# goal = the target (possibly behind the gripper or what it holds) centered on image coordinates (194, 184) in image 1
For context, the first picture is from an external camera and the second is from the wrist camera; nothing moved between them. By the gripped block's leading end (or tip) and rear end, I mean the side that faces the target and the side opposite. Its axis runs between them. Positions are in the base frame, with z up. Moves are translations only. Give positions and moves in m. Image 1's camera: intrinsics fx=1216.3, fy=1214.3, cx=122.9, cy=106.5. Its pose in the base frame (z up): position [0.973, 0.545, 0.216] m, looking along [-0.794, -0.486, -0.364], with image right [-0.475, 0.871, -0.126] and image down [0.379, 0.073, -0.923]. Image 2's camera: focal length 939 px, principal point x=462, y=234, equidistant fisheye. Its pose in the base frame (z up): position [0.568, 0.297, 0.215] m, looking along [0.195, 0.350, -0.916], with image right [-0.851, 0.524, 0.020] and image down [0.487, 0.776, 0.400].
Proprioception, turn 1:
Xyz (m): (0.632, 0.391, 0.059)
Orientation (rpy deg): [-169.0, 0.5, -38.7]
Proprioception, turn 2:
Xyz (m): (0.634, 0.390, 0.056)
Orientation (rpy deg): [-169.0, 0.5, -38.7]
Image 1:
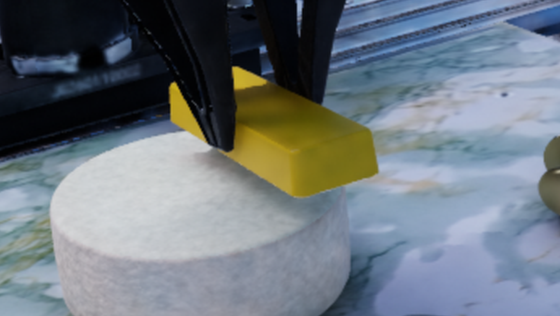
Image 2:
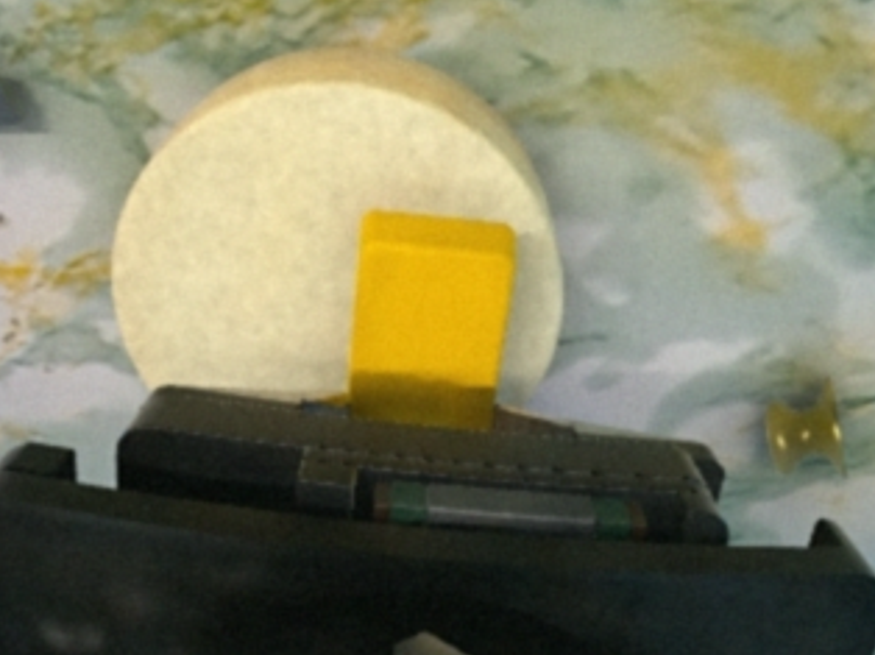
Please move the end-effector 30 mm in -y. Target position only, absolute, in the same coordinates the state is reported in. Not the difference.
(0.634, 0.360, 0.056)
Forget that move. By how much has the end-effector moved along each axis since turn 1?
(0.002, -0.001, -0.003)
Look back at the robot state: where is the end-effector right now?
(0.634, 0.390, 0.056)
